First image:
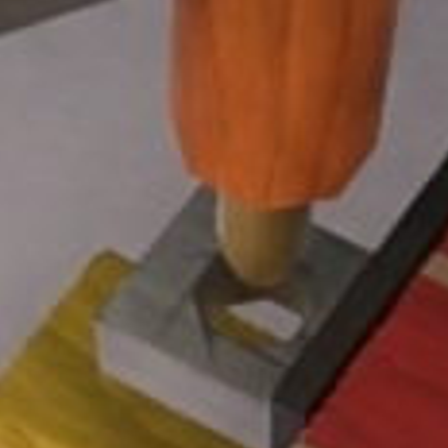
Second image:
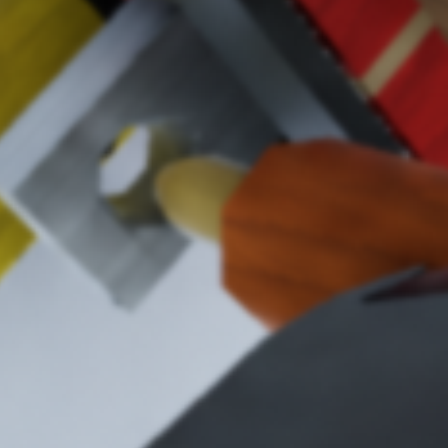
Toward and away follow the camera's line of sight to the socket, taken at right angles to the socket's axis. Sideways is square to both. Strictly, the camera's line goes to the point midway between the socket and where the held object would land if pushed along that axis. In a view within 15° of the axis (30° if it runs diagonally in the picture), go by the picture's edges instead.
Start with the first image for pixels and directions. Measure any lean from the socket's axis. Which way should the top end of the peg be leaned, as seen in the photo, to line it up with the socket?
Left
